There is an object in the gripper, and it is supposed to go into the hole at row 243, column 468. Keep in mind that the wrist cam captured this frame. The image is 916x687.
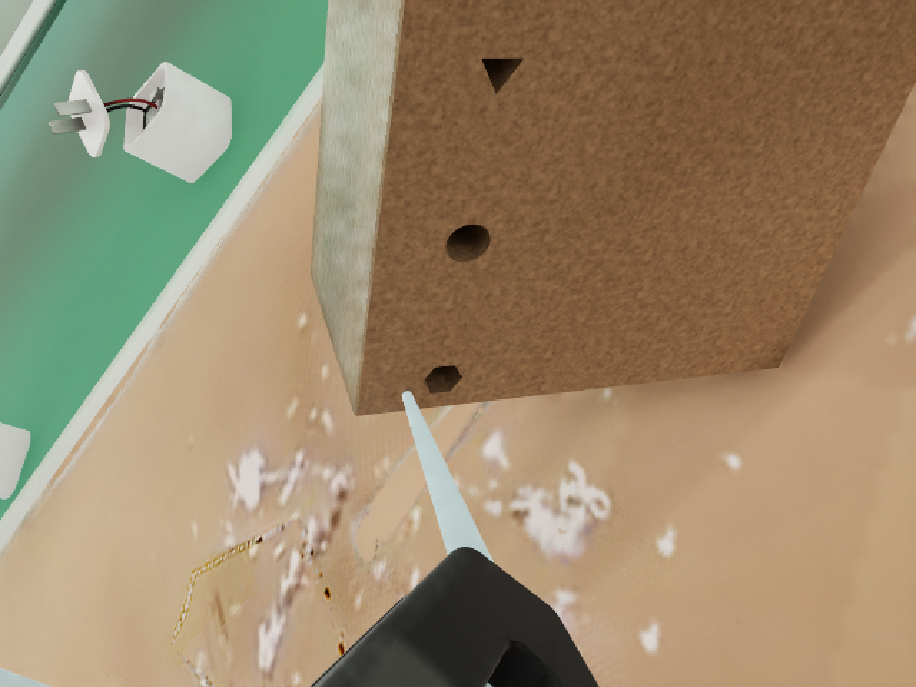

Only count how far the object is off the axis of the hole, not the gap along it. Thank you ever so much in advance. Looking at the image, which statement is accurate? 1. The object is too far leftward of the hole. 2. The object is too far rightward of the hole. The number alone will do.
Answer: 1

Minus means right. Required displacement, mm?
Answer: -16.2 mm

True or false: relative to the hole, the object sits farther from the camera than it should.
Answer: True

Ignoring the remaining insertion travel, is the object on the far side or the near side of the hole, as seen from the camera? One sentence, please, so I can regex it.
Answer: It is on the far side.
